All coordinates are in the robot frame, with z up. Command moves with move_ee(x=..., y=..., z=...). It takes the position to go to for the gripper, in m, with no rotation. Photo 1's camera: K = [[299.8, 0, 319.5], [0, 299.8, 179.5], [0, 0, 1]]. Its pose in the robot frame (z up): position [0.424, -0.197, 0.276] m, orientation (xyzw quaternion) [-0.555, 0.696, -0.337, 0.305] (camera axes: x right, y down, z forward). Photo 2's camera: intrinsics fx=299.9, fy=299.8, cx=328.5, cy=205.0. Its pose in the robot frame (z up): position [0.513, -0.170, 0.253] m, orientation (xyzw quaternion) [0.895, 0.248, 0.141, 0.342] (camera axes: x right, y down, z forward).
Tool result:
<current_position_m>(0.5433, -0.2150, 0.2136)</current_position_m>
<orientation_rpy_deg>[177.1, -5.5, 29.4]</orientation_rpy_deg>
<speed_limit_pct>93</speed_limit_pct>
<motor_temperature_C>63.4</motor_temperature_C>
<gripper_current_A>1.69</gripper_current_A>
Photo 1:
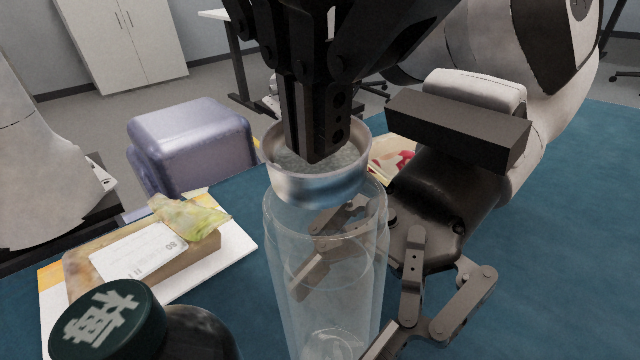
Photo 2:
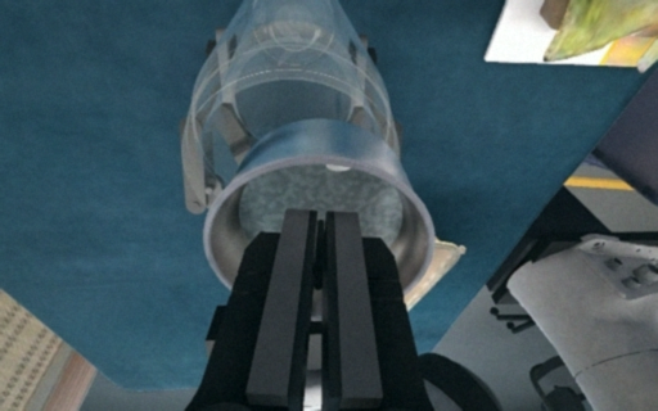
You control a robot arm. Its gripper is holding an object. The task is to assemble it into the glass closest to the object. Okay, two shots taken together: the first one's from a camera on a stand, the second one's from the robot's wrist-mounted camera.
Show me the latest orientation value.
[177.1, -5.5, 29.4]

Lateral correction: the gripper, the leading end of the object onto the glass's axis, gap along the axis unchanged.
move_ee(x=0.5354, y=-0.2160, z=0.2136)
